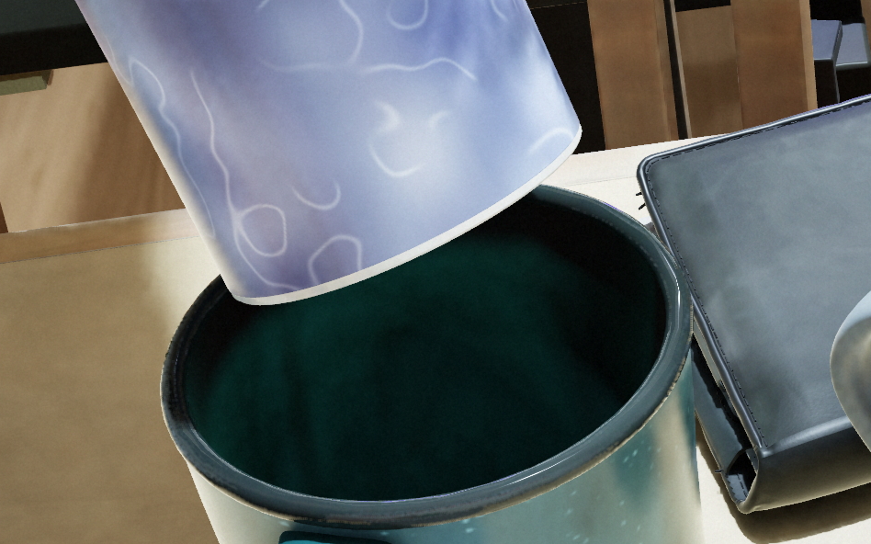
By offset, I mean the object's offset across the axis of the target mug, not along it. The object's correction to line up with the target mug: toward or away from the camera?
Toward

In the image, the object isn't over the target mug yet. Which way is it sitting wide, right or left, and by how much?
Right, 2 mm

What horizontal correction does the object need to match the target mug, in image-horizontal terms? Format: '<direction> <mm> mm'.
left 2 mm

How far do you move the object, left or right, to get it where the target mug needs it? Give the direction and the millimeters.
2 mm left

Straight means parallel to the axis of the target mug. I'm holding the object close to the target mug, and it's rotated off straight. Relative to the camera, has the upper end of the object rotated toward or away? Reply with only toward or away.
away

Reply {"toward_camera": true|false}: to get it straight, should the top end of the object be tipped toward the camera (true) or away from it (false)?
{"toward_camera": true}

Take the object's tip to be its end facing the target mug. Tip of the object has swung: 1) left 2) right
2
